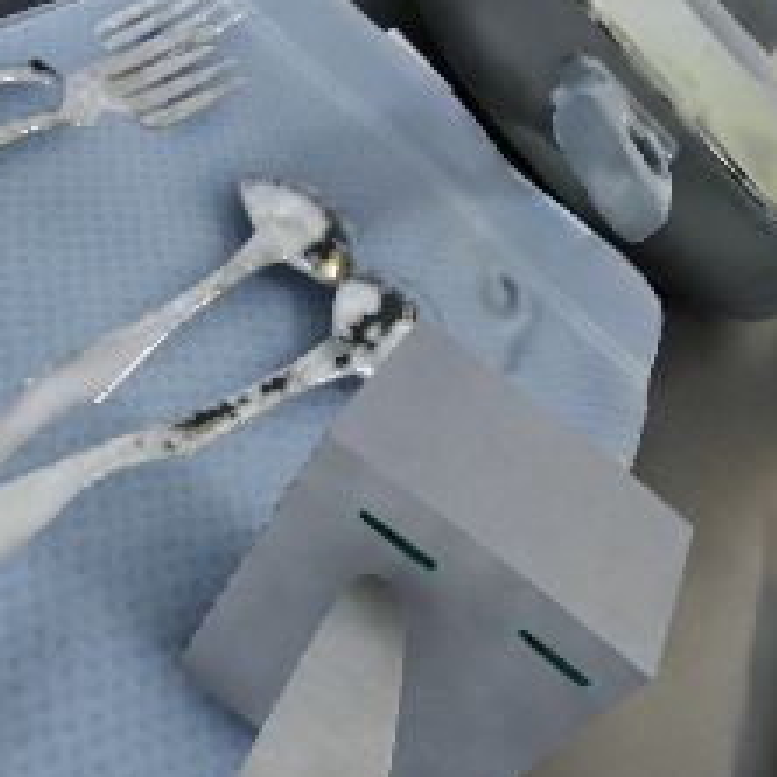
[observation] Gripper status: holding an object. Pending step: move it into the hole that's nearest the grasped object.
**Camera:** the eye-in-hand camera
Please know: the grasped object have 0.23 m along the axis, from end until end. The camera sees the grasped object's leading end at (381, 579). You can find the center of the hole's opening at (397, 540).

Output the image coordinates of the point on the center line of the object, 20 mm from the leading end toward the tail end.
(354, 670)
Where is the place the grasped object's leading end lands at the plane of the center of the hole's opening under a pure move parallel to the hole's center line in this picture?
(388, 568)
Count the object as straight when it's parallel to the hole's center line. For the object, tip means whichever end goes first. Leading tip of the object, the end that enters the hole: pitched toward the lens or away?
Away
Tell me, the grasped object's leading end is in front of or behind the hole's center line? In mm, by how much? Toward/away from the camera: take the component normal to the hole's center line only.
behind, 5.3 mm
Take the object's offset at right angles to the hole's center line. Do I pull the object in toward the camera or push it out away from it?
Pull it in toward the camera, 5.3 mm.
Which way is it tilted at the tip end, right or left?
left
